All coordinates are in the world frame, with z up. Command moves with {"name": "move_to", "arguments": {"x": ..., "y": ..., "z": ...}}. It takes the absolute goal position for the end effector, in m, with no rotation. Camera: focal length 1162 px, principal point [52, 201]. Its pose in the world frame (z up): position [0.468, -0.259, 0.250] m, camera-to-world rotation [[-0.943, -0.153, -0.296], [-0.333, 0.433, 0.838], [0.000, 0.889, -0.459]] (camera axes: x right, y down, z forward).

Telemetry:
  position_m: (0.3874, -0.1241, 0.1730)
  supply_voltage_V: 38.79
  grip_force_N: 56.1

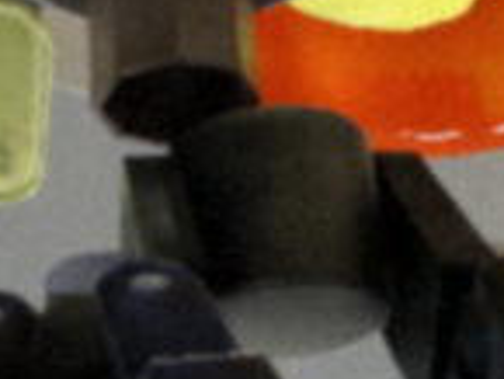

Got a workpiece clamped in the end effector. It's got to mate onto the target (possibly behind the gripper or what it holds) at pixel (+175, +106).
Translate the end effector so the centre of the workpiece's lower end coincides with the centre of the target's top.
{"name": "move_to", "arguments": {"x": 0.4002, "y": -0.1217, "z": 0.1652}}
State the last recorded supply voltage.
38.79 V
